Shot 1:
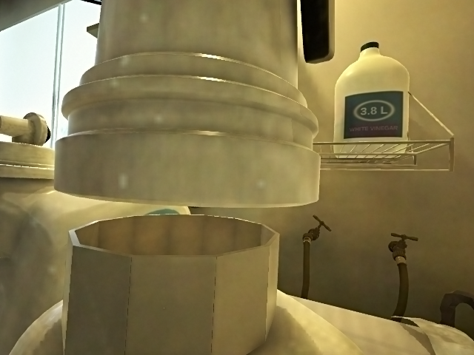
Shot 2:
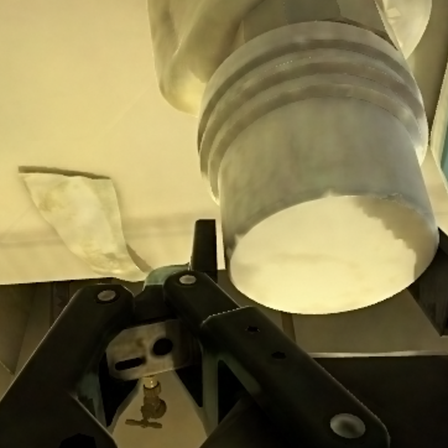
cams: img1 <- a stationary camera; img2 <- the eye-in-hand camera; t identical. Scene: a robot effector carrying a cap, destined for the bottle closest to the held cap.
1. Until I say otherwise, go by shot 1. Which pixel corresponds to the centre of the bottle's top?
[184, 226]
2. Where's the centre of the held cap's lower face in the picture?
[197, 195]
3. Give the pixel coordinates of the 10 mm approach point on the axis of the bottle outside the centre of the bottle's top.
[186, 197]
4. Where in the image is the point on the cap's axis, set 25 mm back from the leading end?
[201, 119]
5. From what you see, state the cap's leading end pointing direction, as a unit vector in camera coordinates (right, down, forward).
[-0.05, 1.00, -0.03]
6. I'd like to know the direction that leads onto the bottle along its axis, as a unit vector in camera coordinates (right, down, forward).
[-0.04, 1.00, -0.04]
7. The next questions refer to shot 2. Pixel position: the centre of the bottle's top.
[316, 103]
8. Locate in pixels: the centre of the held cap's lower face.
[304, 119]
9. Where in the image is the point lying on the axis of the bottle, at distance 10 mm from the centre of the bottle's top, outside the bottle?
[320, 120]
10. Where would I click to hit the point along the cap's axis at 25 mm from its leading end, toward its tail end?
[312, 168]
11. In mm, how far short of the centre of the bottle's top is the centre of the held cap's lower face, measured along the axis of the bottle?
11.3 mm
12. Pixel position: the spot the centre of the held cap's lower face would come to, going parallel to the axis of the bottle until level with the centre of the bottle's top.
[300, 99]
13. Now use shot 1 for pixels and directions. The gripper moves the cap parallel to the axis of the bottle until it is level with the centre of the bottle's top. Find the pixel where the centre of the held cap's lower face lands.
[195, 229]
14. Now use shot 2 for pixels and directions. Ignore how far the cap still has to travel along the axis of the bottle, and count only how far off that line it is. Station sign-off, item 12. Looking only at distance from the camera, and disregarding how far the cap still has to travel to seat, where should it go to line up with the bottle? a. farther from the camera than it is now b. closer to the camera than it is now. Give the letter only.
a
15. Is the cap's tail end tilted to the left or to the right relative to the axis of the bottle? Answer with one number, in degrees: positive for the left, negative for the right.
1
